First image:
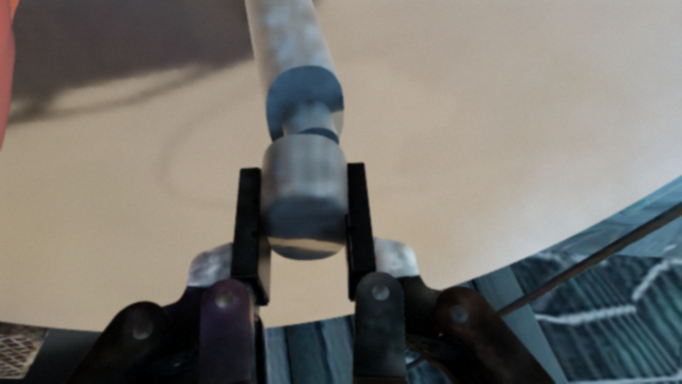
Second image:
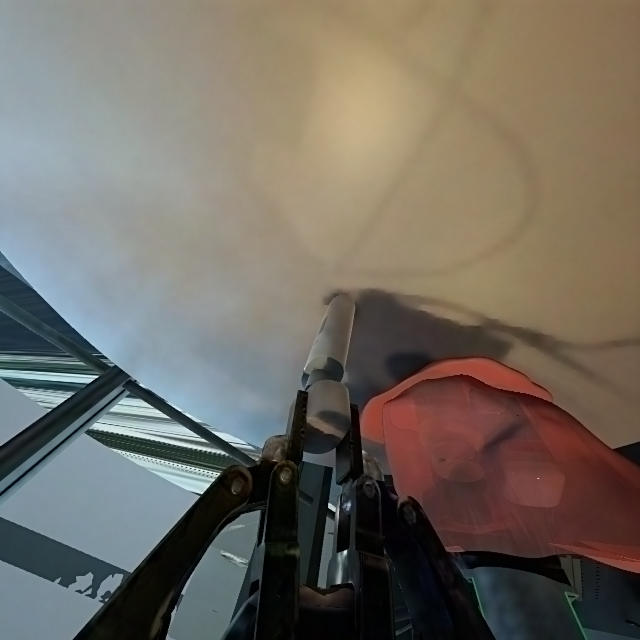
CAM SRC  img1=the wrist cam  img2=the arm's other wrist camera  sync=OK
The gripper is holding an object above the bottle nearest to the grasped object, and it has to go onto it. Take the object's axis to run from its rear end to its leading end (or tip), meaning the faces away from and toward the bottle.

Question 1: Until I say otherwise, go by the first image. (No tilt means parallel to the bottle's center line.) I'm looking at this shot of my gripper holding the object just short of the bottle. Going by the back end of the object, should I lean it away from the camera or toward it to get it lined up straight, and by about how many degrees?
Toward the camera, 4°
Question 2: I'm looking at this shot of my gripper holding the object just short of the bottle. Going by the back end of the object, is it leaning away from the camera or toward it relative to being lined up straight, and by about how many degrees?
Away from the camera, 4°
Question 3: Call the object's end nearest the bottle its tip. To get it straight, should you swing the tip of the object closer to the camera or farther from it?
farther
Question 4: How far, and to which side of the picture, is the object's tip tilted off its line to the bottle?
11° to the right
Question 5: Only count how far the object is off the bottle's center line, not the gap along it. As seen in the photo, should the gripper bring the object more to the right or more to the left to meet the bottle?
It should bring it more to the right.
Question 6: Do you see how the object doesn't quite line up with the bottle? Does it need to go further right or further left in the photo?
It needs to go further right.
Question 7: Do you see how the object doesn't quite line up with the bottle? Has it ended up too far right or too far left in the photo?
It's ended up too far left.
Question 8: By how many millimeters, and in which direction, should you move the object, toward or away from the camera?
4 mm toward the camera
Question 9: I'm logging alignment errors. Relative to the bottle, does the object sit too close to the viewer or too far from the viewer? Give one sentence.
It sits too far from the viewer.
